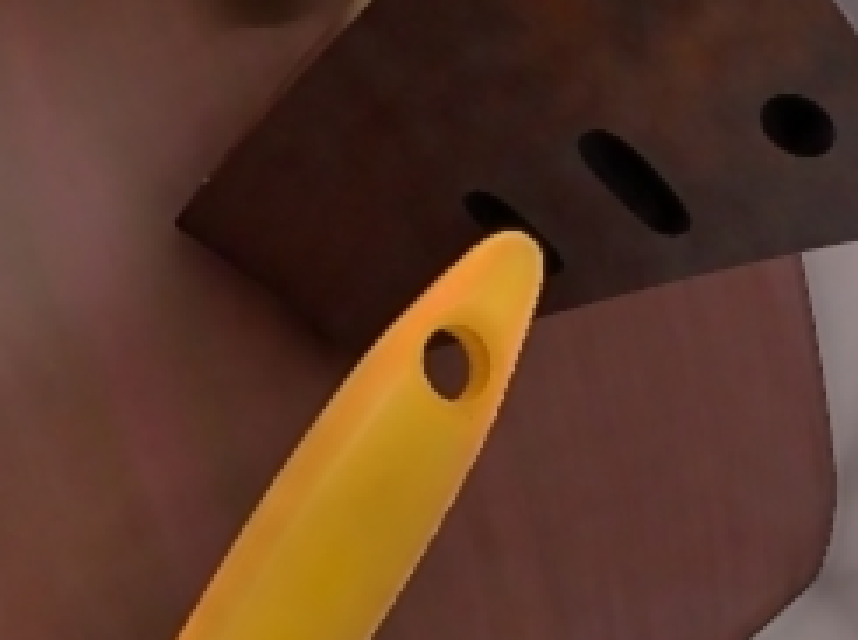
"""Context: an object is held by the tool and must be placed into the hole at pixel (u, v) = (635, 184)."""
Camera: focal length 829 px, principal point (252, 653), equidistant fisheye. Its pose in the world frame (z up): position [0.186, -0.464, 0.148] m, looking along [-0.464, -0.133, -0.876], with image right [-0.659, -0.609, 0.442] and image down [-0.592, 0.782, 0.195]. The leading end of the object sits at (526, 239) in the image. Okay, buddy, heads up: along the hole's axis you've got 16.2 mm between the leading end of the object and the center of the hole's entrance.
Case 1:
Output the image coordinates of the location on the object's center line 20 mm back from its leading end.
(434, 385)

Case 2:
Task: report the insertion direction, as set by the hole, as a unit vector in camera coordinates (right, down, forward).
[0.49, -0.87, 0.05]

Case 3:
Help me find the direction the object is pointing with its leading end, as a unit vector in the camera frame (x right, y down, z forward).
[0.53, -0.84, -0.05]

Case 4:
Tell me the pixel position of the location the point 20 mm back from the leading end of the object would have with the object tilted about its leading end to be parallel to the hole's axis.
(448, 385)

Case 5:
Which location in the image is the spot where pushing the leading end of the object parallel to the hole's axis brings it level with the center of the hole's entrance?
(575, 146)

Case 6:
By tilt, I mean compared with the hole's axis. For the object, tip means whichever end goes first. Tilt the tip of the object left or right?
Left

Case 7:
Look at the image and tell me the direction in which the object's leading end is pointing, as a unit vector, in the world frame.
[0.17, -0.98, 0.12]

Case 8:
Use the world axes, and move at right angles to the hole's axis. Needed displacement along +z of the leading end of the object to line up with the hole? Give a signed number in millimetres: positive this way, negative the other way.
4

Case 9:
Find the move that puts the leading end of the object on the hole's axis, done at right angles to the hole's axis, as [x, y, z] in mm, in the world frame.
[-7.0, -1.2, 3.7]

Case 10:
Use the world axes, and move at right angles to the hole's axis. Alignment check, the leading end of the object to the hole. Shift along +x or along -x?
-x

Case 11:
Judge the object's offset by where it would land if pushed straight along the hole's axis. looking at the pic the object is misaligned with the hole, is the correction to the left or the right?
to the right

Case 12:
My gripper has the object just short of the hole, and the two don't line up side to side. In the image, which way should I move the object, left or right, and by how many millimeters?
Right, 8 mm

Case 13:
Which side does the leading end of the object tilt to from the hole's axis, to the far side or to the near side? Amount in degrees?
5.7° to the near side

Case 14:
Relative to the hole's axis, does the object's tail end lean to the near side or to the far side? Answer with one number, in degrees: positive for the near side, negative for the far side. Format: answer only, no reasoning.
-5.7
